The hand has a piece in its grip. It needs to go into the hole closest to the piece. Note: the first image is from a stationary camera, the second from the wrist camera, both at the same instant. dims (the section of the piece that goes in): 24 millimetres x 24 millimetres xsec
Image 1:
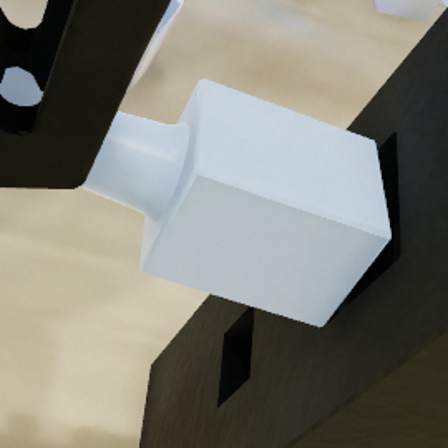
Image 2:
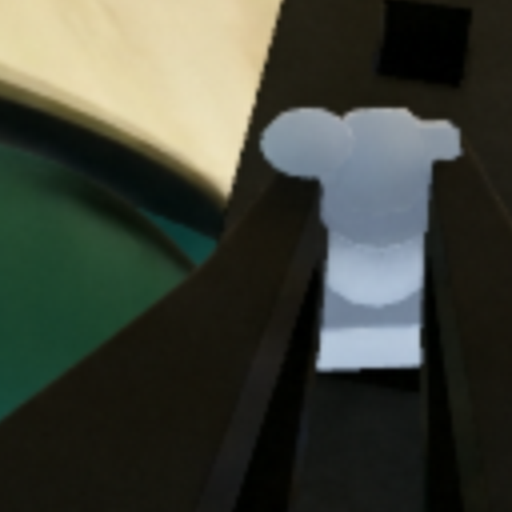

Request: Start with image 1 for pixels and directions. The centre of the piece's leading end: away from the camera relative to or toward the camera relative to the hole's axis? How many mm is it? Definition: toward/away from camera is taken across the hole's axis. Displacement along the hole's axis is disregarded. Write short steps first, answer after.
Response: Image 1: leading end at (350, 233), hole at (360, 228)
Image 2: leading end at (372, 300), hole at (371, 313)
Let g be the gap along the axis, d the offset away from image 1's camera, and s the offset downward in image 1
s ≈ 1.4 mm
In image 1 it looks 1.4 mm out along the axis: 0.92 g + 0.4 d = 1.4
In image 2 it looks 0.2 mm across the axis (right is positive): 0.76 d - 0.65 s = 0.2
Solving: g = 0.9 mm, d = 1.5 mm
Answer: 1.5 mm away
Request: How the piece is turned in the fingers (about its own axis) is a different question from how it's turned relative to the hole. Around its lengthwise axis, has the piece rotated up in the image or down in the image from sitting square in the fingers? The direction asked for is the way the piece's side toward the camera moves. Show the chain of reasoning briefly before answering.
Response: Across its leading end, its midline runs from (318, 278) to (385, 185)
Square in the fingers, that would run from (317, 272) to (386, 190)
So it's rolled about 6° up in the image
Answer: up
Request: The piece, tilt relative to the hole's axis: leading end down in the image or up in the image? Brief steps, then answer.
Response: Leading end at (350, 233)
30 mm back along its center line: (186, 178)
If it were straight, that would be at (185, 183)
The difference has a component of 5.0 px up in the image
At about 6.18 px/mm, that's 5.0 / 6.18 = 0.8 mm
Its back end leans asin(0.8 / 30) = 2° that way, so its leading end points down in the image
Answer: down
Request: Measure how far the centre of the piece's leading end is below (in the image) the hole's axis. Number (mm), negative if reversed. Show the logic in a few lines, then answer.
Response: Leading end at (350, 233), hole at (360, 228)
Gap along the axis ≈ 0.9 mm
Pushed straight in, it lands at (354, 235)
Its miss has a component of 8.6 px down in the image
Scale that way ≈ 5.91 px/mm
Offset = 8.6 / 5.91 = 1.5 mm
Answer: 1.5
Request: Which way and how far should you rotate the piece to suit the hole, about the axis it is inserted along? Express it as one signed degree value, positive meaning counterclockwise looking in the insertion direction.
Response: -13°
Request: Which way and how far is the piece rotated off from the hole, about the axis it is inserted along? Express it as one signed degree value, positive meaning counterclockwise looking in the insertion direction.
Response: +13°
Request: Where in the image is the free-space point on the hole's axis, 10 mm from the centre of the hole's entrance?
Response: (307, 211)
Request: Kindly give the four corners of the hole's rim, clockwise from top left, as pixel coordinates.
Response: (396, 129), (401, 256), (325, 325), (328, 205)
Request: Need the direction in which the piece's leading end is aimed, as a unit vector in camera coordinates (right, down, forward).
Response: [0.92, 0.32, 0.24]
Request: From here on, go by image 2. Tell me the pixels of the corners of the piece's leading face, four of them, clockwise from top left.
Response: (300, 237), (437, 231), (448, 364), (303, 370)
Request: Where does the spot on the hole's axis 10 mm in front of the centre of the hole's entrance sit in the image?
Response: (371, 299)
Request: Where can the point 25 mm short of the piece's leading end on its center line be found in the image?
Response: (374, 262)
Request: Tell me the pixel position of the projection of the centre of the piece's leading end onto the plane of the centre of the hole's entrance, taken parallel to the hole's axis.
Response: (372, 301)
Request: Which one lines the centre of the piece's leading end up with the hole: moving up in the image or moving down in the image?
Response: down
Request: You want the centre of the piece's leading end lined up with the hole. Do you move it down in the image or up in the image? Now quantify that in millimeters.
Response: 2.1 mm down
